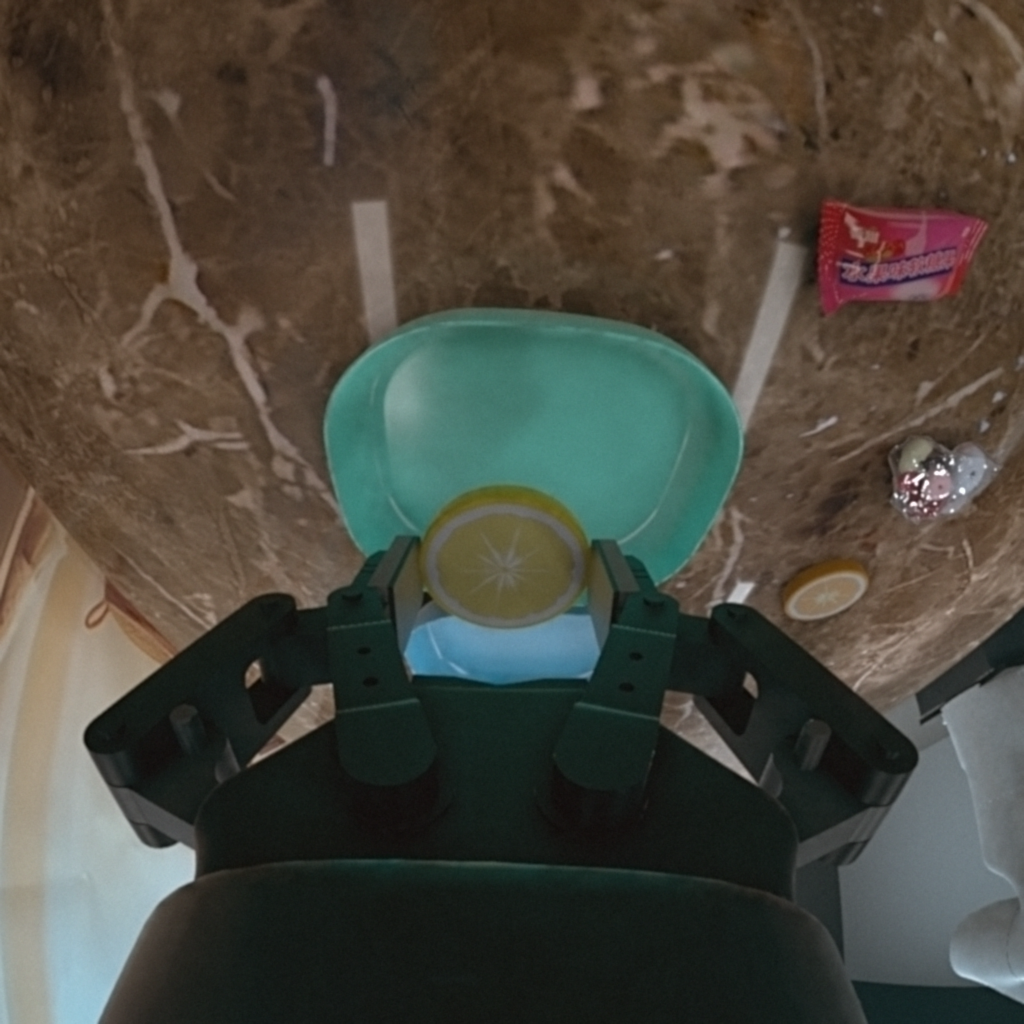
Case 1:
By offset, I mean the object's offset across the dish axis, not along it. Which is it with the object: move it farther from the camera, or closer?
Move it closer to the camera, 1 mm.
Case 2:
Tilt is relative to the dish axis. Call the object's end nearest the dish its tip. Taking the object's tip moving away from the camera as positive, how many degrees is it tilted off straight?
16°
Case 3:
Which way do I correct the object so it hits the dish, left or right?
right
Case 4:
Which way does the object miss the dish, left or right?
left
